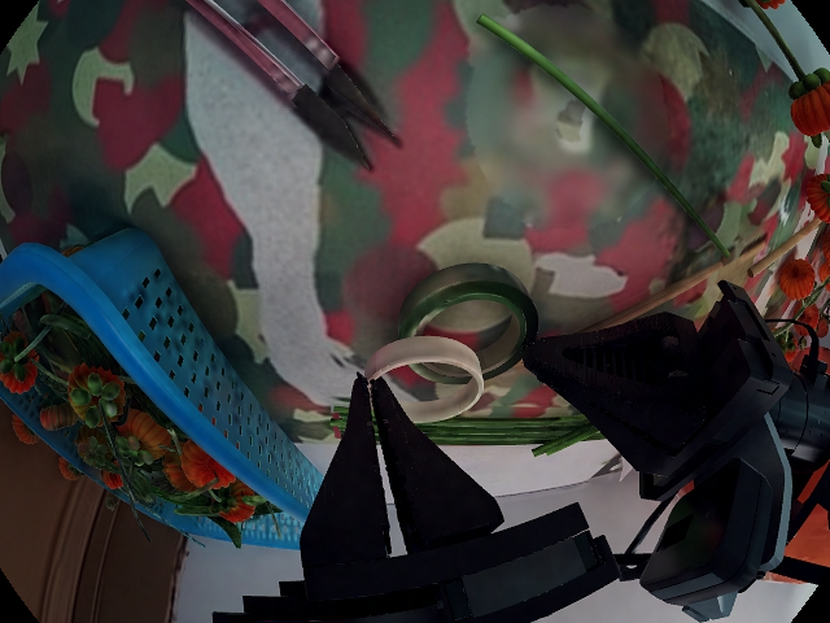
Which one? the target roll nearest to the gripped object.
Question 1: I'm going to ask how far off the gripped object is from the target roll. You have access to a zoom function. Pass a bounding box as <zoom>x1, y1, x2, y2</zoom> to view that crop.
<zoom>200, 150, 630, 580</zoom>
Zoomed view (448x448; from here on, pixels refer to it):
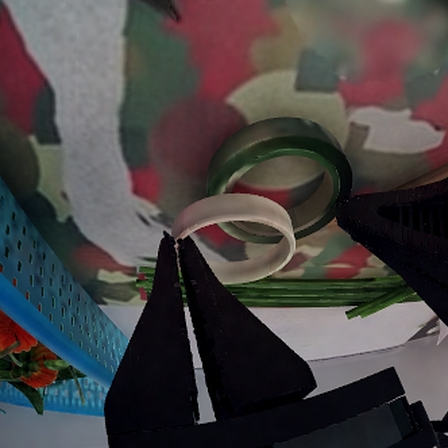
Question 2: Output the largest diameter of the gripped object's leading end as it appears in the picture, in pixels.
120 px
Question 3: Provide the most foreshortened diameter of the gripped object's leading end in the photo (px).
71 px
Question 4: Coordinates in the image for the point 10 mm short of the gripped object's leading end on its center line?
[233, 254]
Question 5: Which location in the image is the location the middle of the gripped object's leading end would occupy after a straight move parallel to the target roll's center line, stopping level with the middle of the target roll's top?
[230, 217]
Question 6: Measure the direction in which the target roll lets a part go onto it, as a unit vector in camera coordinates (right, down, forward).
[-0.07, -0.63, 0.77]
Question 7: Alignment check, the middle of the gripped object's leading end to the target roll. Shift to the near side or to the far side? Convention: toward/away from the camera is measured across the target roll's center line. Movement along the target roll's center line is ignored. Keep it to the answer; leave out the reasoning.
near side
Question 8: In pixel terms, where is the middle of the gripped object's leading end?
[231, 233]
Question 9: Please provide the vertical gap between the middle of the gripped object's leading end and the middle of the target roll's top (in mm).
9.0 mm
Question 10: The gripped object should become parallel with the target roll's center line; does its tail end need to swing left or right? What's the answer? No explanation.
right
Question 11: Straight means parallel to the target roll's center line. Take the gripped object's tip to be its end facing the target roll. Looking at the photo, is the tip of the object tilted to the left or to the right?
To the right.
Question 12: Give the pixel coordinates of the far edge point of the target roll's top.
[287, 243]
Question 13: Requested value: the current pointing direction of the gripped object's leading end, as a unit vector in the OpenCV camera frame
[-0.05, -0.69, 0.73]
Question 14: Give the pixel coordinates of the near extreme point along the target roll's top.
[275, 136]
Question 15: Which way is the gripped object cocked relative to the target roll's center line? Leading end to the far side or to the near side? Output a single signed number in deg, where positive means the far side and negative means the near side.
-4
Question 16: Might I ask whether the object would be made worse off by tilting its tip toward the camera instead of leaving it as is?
Yes
